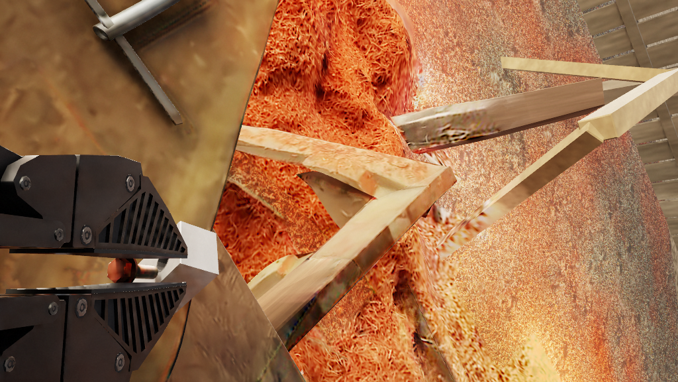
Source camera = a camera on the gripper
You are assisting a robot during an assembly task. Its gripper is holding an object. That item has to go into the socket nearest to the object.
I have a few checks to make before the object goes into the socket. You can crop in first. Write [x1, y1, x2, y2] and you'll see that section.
[110, 230, 210, 330]
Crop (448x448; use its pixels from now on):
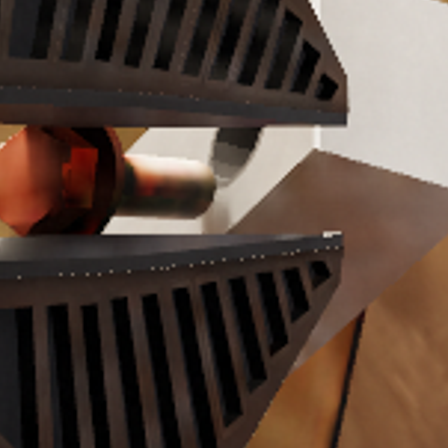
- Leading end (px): (195, 190)
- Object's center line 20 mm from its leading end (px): (39, 185)
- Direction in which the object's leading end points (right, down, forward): [0.35, 0.17, 0.92]
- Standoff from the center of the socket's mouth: 3 mm
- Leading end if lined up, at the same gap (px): (213, 126)
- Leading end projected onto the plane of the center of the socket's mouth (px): (221, 197)
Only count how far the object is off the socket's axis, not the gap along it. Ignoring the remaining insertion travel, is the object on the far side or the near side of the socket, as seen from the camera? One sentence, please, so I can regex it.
It is on the near side.
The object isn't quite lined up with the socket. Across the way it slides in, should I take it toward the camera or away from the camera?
away
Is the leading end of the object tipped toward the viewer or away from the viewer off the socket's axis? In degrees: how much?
Away, 28°
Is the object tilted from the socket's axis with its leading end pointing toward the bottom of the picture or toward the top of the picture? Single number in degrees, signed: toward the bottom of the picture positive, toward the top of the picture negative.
-8
